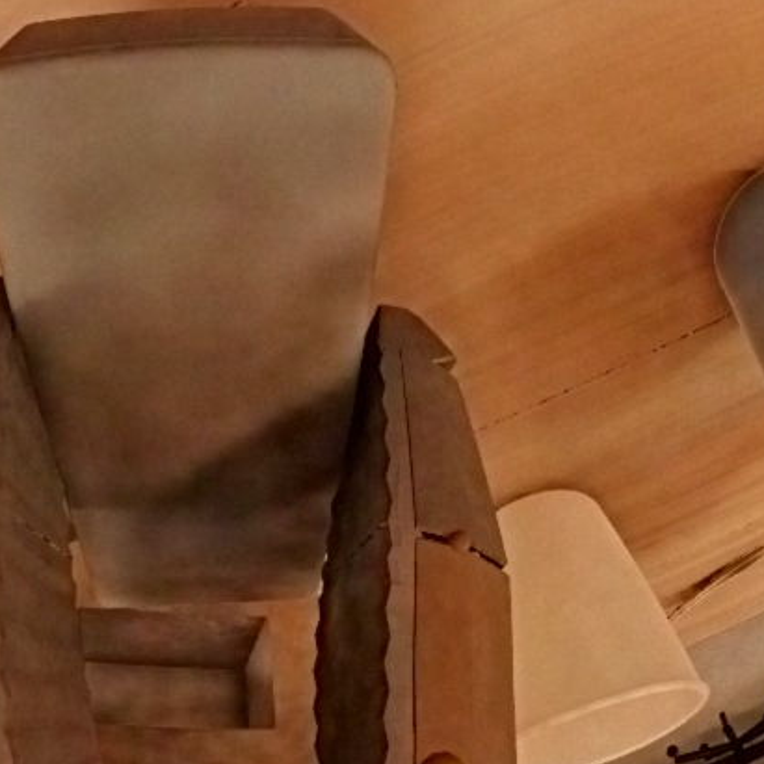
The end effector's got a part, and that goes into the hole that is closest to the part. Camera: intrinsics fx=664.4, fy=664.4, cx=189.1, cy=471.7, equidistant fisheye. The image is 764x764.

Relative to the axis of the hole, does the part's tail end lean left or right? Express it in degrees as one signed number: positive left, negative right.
8
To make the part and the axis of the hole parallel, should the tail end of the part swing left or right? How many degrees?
8° right
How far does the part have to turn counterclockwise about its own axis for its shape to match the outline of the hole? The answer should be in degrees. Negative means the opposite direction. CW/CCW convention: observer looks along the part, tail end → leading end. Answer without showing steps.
-1
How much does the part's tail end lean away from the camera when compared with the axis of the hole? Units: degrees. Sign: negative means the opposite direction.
-2
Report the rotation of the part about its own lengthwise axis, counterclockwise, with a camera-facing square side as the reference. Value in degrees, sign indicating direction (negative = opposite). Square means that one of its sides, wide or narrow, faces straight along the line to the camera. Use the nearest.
0
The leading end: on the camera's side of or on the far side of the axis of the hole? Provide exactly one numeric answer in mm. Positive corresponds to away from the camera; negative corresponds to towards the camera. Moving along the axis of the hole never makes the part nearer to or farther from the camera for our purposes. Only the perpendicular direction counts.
20.7
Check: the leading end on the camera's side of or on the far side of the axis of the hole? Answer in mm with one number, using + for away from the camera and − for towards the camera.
20.7
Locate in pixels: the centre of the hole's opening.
[173, 667]
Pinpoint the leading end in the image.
[206, 550]
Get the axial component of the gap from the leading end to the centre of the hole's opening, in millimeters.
28.5
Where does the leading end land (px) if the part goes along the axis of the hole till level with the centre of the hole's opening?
[194, 606]
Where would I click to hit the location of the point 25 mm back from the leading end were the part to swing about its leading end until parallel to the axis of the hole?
[219, 487]
